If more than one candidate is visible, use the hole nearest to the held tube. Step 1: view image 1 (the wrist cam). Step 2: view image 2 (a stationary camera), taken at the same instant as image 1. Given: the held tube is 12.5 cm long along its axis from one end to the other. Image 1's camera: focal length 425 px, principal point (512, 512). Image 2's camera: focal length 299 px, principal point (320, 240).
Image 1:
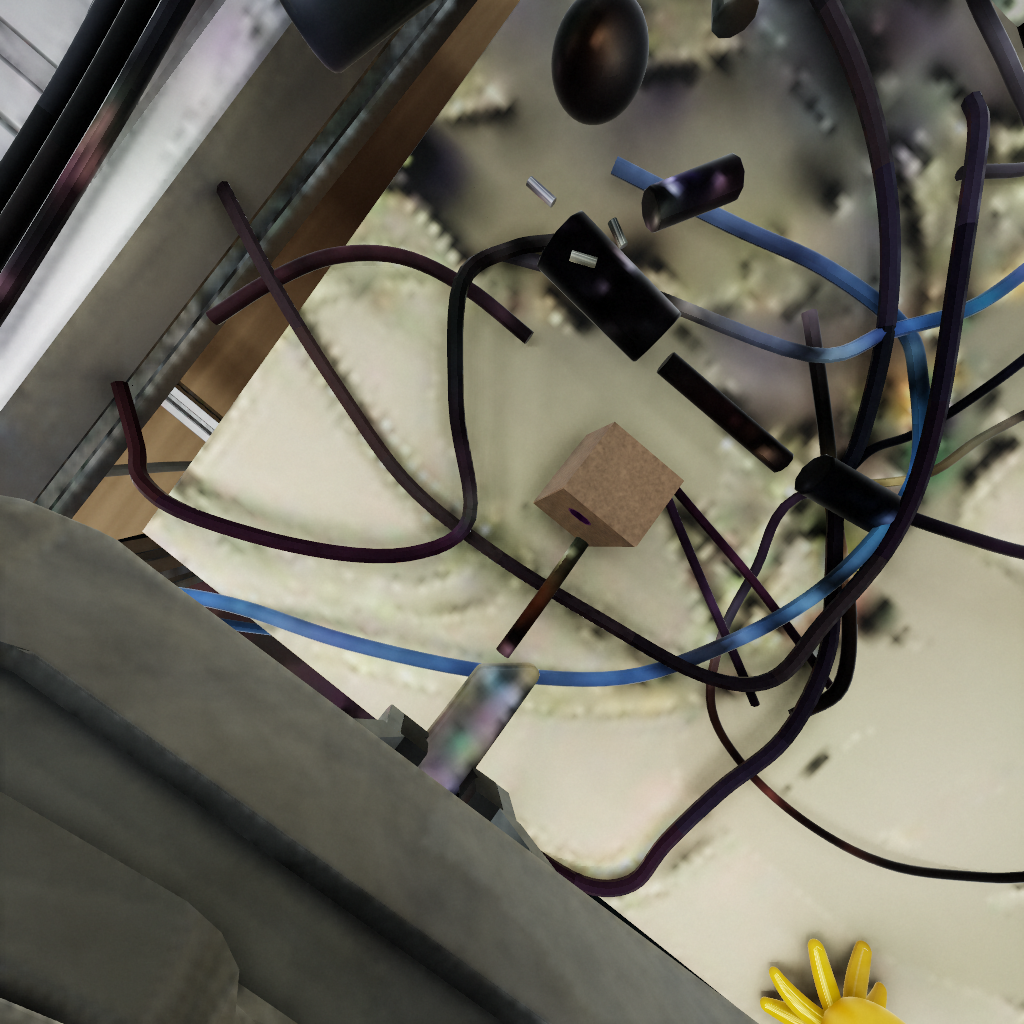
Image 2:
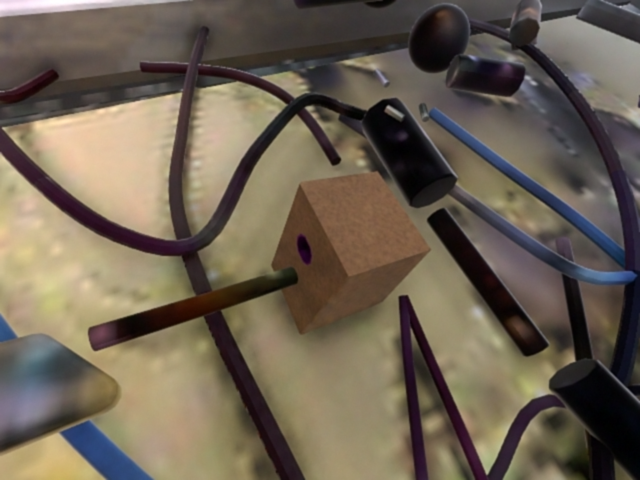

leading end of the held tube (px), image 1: (582, 540)
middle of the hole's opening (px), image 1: (579, 516)
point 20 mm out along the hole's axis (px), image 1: (543, 563)
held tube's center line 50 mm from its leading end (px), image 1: (491, 662)
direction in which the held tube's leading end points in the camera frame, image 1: [0.62, -0.77, 0.16]
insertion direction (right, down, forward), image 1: [0.61, -0.77, 0.16]
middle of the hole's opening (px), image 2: (303, 249)
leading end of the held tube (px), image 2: (294, 275)
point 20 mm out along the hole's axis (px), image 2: (234, 267)
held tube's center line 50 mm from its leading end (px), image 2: (64, 342)
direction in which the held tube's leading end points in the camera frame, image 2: [0.86, -0.21, 0.47]
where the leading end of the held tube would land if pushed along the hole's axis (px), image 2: (311, 270)
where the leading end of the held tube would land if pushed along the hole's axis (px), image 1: (592, 528)
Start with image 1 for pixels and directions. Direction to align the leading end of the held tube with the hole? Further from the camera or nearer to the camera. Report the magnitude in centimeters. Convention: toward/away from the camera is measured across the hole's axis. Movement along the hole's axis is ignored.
nearer, 0.27 cm
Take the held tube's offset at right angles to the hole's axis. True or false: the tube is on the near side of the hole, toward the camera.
False
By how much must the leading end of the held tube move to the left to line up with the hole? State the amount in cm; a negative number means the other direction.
0.58
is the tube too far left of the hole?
no
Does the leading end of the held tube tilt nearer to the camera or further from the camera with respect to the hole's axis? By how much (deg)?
further, 0.3°
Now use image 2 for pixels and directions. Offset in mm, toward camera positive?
1.2 mm
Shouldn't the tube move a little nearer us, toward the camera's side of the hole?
No
